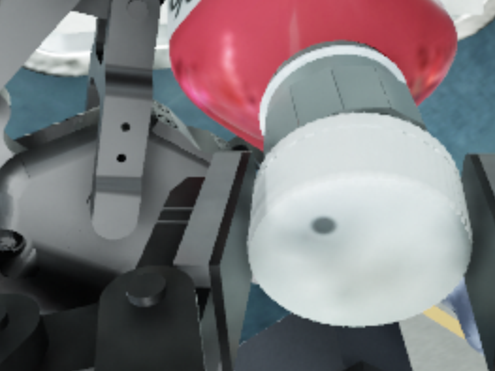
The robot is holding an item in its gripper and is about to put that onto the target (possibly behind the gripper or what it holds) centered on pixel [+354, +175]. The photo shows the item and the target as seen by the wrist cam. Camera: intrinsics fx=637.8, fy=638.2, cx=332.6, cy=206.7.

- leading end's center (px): [356, 196]
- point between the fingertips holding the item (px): [358, 208]
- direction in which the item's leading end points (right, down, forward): [0.00, -0.68, 0.73]
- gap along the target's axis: 6.0 mm
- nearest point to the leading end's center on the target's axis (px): [360, 196]
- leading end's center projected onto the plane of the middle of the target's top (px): [351, 175]
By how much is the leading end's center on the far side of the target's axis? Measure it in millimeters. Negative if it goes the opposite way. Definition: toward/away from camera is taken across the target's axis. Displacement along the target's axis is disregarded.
-0.3
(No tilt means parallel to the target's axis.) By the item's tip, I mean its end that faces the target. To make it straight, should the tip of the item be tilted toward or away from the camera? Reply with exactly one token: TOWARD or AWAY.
TOWARD
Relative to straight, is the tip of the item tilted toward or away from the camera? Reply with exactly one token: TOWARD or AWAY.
AWAY
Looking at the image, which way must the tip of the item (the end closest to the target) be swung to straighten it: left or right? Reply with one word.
left
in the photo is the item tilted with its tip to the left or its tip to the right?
right
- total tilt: 11 degrees
